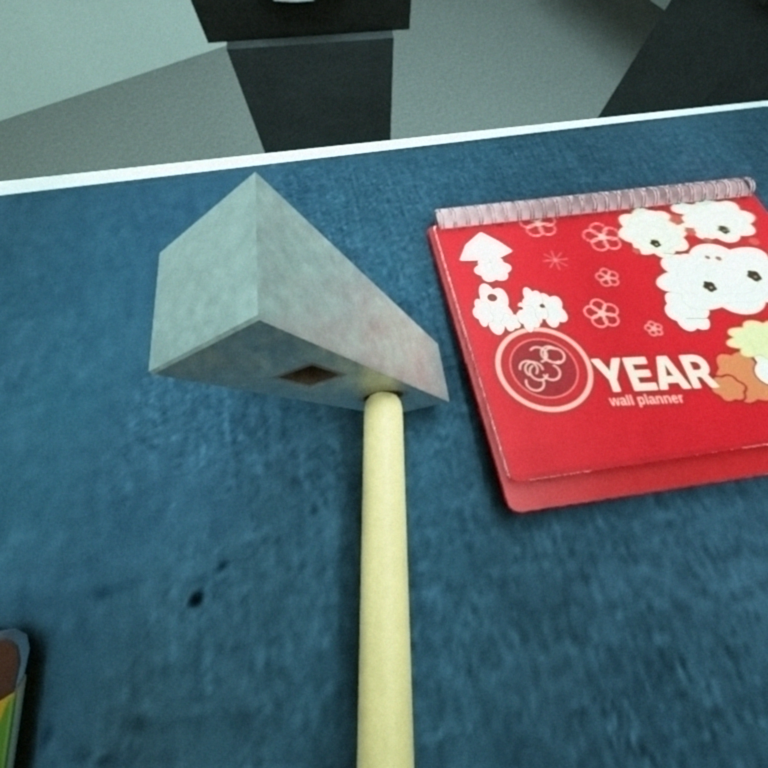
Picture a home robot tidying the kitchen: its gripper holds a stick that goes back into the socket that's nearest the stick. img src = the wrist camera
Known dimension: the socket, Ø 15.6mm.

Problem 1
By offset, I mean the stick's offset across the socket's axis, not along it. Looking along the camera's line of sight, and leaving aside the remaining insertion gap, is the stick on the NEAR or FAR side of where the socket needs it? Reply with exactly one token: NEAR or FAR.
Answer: NEAR

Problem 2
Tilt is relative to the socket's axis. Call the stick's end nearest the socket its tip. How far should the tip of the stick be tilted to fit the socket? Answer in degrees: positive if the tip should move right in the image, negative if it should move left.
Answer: -7°
